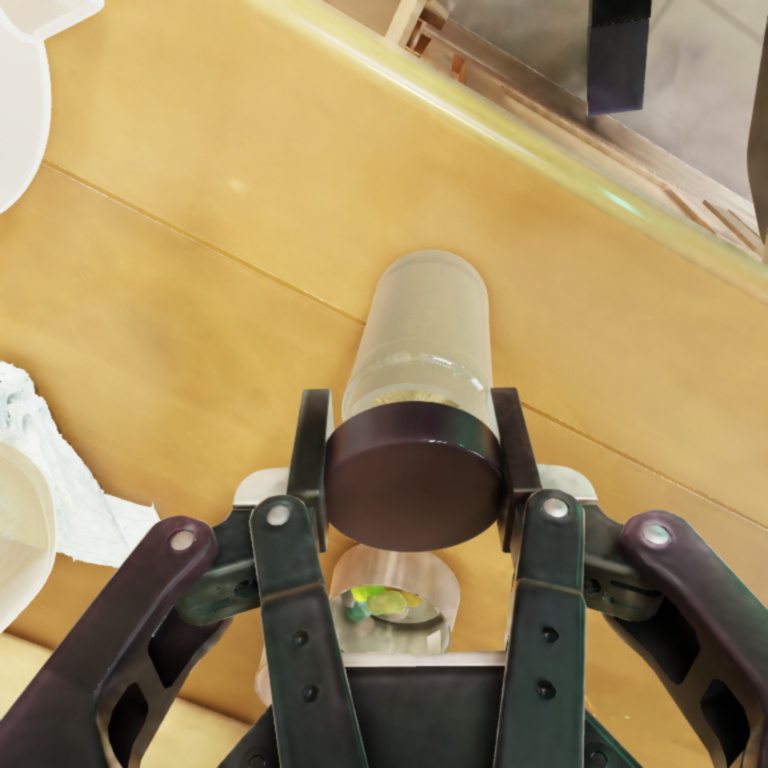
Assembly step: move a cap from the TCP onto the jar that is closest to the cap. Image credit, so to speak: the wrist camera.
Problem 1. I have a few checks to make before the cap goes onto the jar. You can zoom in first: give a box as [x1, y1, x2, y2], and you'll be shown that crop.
[270, 360, 530, 620]
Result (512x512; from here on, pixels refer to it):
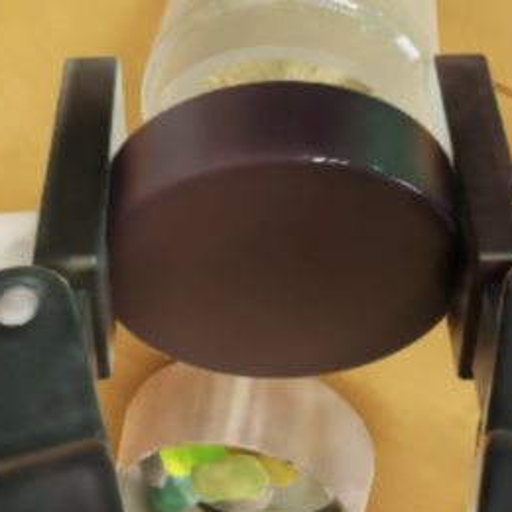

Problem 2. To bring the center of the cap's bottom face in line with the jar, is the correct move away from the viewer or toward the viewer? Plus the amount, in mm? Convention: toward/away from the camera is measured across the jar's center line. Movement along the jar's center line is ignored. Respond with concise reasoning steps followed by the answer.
Leading end at x=278, y=202, jar at x=283, y=169
Gap along the axis ≈ 6.9 mm
Pushed straight on, it lands at x=282, y=168
Its miss has a component of 0.7 px toward the viewer
Scale that way ≈ 6.03 px/mm
Offset = 0.7 / 6.03 = 0.1 mm
=> Away, 0.1 mm

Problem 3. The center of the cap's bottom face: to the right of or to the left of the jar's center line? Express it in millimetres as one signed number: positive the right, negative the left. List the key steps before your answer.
Leading end at x=278, y=202, jar at x=283, y=169
Gap along the axis ≈ 6.9 mm
Pushed straight on, it lands at x=282, y=168
Its miss has a component of 1.3 px to the left
Scale that way ≈ 7.7 px/mm
Offset = 1.3 / 7.7 = 0.2 mm
=> -0.2

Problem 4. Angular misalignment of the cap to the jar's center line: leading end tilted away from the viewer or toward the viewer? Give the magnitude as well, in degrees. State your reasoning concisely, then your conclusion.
If it were straight, the cap would be seen about 40° from end-on
It's seen about 51° from end-on
Its tail end leans 51 - 40 = 11° away from the viewer, so its leading end points toward the viewer
=> Toward, 11°

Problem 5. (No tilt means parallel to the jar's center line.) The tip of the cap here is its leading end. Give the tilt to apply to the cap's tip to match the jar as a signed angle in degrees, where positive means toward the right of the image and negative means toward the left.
+7°

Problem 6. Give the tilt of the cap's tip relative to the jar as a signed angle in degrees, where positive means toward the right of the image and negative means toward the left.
-7°

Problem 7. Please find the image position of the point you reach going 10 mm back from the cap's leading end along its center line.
x=281, y=268

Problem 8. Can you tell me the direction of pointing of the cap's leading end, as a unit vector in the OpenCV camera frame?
[0.00, -0.69, 0.72]

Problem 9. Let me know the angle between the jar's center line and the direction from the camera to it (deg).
39°

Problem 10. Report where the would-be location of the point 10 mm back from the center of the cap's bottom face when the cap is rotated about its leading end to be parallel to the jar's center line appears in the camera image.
x=272, y=257
